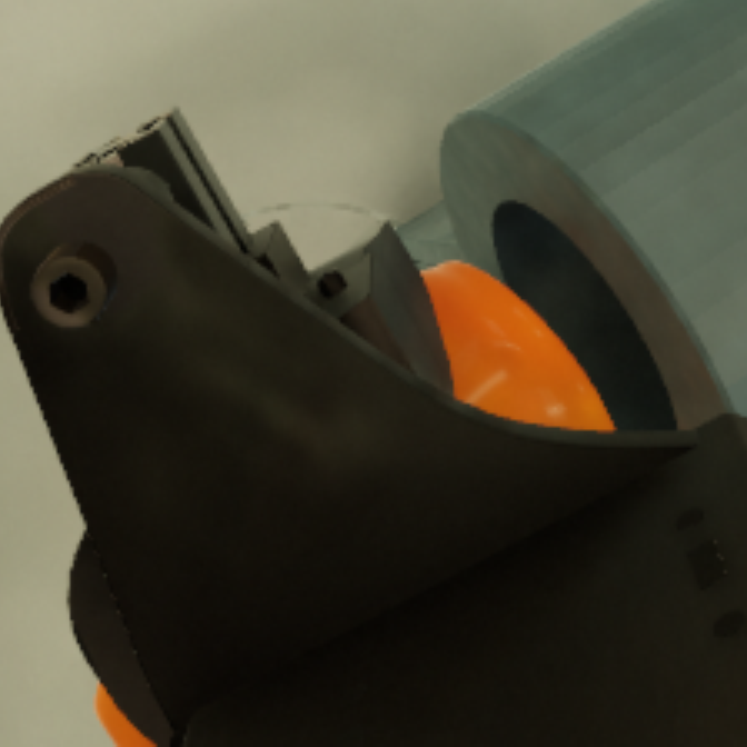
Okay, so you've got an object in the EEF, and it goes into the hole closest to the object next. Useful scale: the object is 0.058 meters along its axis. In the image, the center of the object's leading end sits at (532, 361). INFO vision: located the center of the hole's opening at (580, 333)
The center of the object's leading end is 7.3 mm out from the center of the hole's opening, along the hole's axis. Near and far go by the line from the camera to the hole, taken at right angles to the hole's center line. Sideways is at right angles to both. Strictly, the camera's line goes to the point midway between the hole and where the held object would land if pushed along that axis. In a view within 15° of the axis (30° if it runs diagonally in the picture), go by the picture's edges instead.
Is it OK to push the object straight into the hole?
Not yet. Tilt the object's tail end 7° toward the top of the picture and 2° to the far side, pivoting on its leading end. Shift the object 1.9 mm to the far side. Then slide it straight in.
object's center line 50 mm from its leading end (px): (178, 678)
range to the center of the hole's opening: 18.7 cm
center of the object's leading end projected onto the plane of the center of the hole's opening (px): (582, 327)
